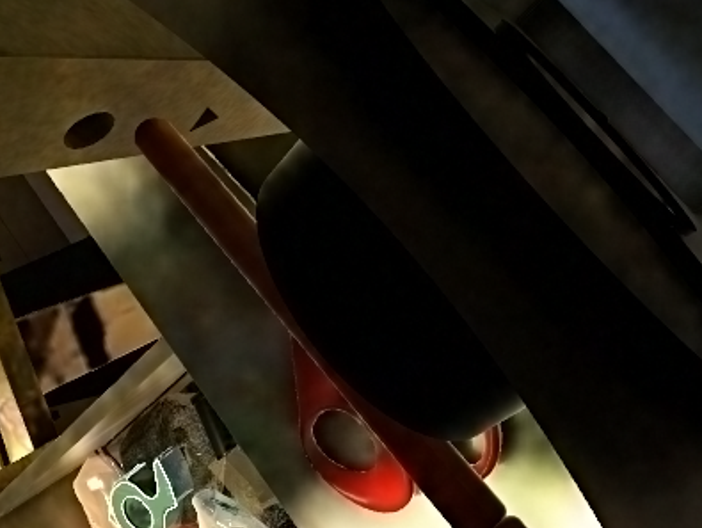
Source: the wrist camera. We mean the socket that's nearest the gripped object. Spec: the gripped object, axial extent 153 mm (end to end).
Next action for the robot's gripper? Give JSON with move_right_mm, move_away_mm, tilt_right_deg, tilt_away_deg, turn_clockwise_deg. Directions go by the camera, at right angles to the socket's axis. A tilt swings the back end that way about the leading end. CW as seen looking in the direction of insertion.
{"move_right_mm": -10.5, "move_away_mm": 1.5, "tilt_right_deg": -2, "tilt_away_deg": 14, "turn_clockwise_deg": 0}

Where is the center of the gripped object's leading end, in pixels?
(149, 130)

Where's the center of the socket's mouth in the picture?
(89, 131)

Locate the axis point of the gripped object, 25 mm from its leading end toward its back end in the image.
(212, 206)

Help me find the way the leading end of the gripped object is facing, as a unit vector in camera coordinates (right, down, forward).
[-0.63, -0.69, 0.36]

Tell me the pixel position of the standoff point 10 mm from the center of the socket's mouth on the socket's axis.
(115, 165)

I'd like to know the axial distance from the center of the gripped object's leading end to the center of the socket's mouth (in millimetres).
8.3 mm

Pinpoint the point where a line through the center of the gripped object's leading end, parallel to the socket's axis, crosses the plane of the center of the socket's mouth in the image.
(127, 101)
